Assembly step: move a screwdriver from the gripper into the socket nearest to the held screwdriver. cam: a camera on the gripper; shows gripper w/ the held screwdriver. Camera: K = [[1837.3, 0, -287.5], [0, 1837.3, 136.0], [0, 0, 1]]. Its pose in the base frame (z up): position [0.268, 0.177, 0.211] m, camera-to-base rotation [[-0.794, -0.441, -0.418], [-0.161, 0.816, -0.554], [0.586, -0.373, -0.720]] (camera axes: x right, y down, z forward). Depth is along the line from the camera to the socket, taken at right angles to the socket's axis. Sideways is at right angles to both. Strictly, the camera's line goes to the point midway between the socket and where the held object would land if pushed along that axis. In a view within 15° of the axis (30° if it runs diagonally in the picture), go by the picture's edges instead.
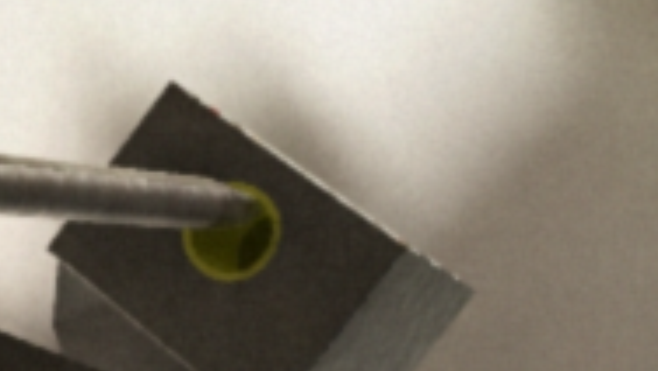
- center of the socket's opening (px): (231, 231)
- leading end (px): (259, 209)
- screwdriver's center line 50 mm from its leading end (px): (38, 188)
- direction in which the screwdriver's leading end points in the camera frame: [0.63, 0.07, 0.77]
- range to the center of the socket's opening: 21.7 cm
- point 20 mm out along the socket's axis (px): (160, 193)
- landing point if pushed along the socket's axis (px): (261, 210)
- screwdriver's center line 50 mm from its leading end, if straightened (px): (62, 93)
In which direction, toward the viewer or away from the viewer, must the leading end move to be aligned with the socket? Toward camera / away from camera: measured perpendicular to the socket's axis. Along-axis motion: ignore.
away
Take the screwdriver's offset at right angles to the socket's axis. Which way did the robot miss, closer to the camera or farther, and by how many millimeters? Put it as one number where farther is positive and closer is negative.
-1.9 mm
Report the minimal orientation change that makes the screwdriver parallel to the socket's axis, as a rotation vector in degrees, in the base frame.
[4, -4, -8]
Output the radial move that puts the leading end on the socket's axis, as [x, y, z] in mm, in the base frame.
[0.7, 1.6, -3.8]
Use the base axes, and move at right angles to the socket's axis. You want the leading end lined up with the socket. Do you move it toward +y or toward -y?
+y
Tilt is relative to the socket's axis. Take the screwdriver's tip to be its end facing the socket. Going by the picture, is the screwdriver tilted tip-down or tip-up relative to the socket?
tip-up
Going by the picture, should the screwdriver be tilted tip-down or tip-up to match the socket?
tip-down
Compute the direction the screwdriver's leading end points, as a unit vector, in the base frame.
[-0.86, -0.47, -0.21]
